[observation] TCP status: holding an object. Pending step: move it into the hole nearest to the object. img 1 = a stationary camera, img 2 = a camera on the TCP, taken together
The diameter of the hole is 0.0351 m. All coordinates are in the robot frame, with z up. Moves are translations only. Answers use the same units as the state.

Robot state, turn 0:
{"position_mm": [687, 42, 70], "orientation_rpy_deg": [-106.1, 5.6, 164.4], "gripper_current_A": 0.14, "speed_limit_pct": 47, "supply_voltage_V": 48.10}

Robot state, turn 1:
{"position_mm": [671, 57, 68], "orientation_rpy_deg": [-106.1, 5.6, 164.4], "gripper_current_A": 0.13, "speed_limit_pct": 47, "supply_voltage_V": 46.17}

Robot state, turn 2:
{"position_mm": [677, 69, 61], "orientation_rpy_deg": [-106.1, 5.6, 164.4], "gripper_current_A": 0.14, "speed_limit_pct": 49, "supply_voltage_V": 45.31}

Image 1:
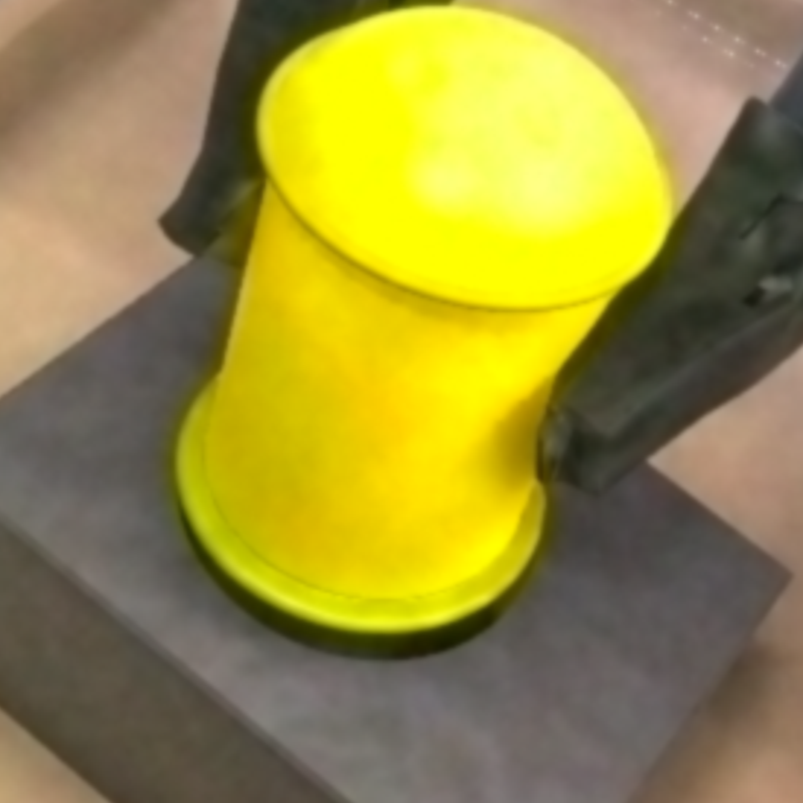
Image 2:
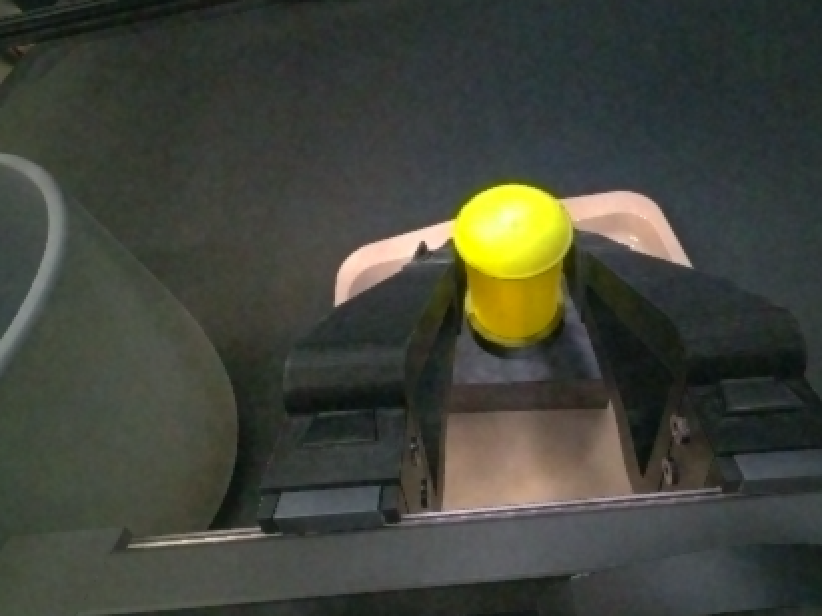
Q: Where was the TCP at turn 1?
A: [671, 57, 68]
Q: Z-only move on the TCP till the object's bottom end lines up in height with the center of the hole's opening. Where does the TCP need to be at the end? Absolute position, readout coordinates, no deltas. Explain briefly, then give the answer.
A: Now at [677, 69, 61]
Move by [0, 0, -4]
x: 677 + 0 = 677
y: 69 + 0 = 69
z: 61 - 4 = 57
So: [677, 69, 57]
